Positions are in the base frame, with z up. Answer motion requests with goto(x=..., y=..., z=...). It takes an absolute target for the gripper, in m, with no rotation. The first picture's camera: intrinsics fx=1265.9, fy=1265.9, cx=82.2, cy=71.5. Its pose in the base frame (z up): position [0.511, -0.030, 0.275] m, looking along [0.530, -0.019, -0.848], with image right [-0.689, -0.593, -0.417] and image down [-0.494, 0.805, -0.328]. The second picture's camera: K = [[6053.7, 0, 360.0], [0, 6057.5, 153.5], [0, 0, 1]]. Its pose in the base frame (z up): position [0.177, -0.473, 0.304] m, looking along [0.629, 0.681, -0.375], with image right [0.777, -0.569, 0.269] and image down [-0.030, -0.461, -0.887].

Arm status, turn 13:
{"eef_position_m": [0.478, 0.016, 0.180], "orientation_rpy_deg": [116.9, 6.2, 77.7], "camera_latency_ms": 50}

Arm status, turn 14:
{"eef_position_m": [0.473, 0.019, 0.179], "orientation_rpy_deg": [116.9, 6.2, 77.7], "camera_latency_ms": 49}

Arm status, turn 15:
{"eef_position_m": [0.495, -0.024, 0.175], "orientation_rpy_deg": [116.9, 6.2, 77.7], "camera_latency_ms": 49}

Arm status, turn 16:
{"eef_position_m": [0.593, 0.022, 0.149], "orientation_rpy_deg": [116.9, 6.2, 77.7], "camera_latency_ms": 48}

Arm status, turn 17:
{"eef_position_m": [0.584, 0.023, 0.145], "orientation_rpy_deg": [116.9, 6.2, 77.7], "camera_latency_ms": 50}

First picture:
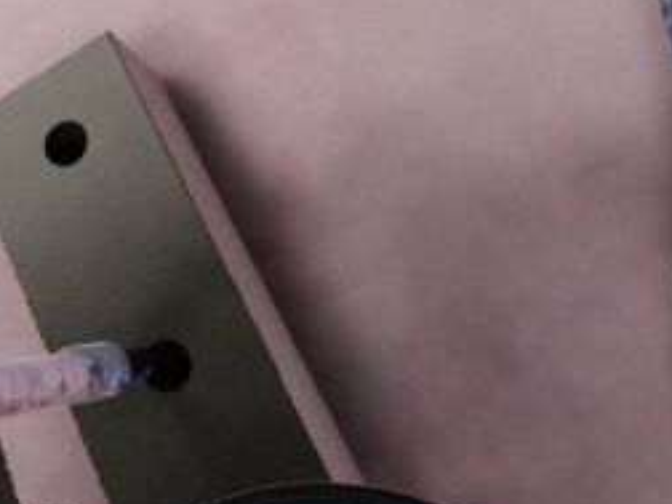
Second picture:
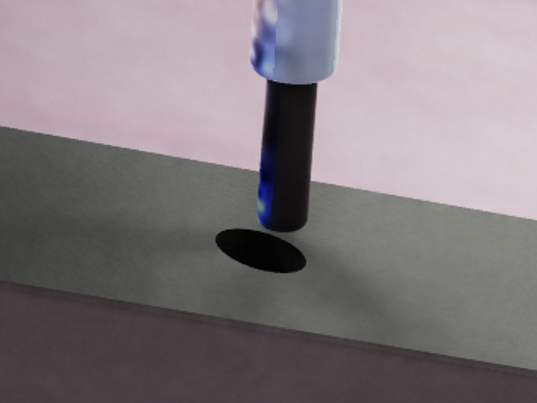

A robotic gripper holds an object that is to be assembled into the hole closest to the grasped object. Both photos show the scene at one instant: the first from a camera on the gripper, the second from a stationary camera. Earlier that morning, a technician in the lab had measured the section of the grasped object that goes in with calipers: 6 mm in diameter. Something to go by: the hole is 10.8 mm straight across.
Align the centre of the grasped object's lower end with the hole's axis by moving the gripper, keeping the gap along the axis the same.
goto(x=0.580, y=0.021, z=0.145)
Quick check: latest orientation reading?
[116.9, 6.2, 77.7]
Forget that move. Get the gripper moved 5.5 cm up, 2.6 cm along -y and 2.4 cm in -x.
goto(x=0.560, y=-0.003, z=0.200)
